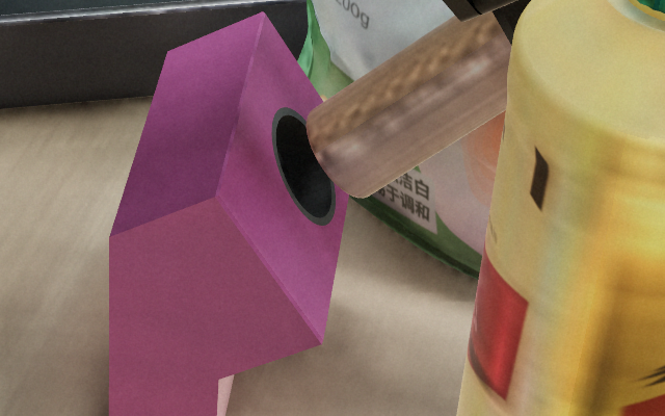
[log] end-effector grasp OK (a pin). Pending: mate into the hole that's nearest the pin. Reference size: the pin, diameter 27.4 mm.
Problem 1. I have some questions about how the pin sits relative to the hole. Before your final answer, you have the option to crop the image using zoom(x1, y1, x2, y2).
zoom(180, 0, 530, 350)
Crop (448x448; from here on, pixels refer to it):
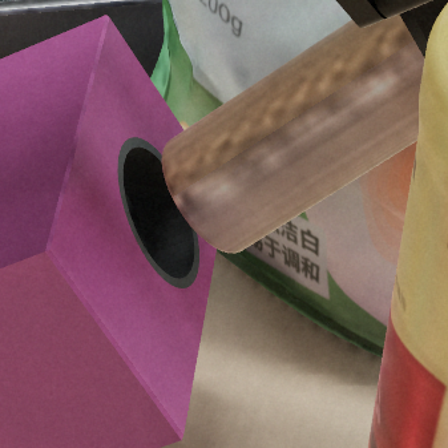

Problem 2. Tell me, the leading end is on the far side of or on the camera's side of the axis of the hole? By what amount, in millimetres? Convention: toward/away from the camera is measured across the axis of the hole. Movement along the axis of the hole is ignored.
Far side, 0.4 mm

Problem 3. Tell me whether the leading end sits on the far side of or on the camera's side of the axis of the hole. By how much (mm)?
Far side, 0.4 mm

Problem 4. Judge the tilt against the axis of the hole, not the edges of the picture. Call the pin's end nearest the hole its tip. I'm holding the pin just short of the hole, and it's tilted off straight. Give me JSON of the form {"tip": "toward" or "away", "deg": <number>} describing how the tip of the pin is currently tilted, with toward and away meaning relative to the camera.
{"tip": "away", "deg": 2.6}

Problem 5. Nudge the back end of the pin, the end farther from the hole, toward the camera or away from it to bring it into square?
Away from it

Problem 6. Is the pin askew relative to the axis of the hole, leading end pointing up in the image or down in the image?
Down

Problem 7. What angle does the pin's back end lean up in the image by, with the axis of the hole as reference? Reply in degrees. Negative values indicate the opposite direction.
10.9

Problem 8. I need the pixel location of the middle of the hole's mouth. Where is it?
[159, 212]

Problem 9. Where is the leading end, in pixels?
[201, 198]

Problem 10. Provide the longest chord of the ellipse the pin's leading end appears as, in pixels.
132 px

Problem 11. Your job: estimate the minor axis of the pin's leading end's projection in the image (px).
54 px

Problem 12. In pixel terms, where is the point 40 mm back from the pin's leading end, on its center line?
[353, 100]

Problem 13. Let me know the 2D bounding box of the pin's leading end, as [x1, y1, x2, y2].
[158, 140, 243, 255]

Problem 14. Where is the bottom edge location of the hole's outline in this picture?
[184, 277]

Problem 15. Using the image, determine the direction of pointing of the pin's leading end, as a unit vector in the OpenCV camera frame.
[-0.76, 0.48, 0.43]

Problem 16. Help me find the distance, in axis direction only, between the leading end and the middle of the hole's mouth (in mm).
9.8 mm

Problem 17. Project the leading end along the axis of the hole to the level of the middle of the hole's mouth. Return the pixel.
[160, 213]

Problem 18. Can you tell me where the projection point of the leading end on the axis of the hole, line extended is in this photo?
[200, 197]
